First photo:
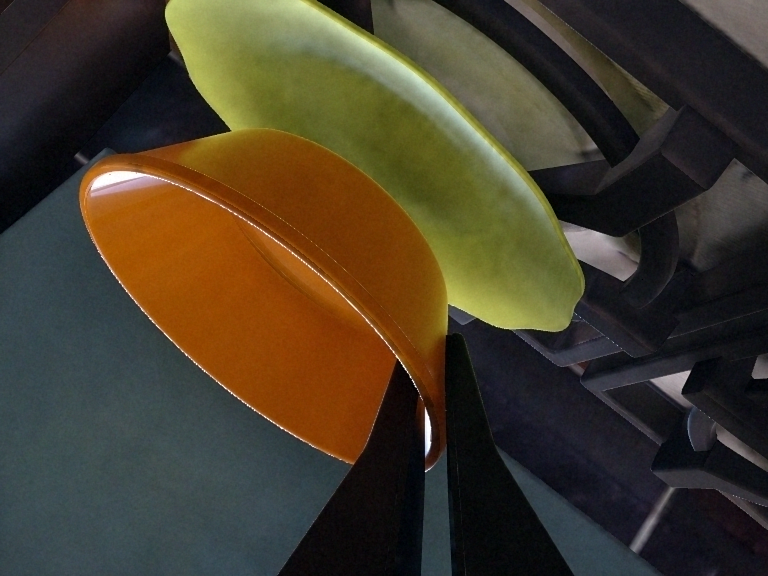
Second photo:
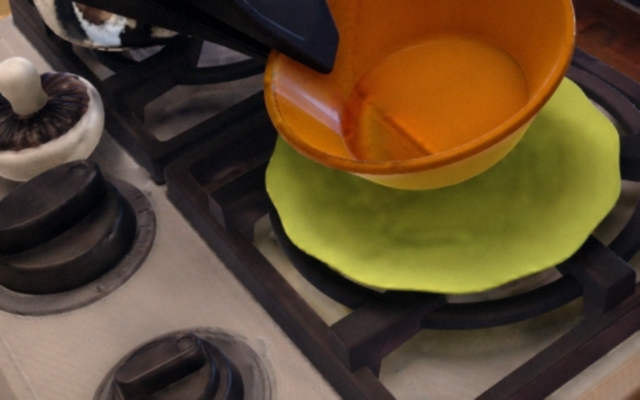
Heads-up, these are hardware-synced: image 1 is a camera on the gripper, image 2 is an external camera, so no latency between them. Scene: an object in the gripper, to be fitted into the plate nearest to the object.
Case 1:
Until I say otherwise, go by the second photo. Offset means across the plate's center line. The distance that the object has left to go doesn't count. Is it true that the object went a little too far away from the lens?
Yes

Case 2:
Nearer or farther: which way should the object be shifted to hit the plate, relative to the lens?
Nearer

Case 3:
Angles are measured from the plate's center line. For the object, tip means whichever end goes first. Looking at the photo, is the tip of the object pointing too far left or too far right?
It's pointing too far right.

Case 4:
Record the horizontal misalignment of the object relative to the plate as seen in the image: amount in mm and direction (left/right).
4.0 mm left

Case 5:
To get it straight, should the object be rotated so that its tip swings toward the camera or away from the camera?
Toward the camera
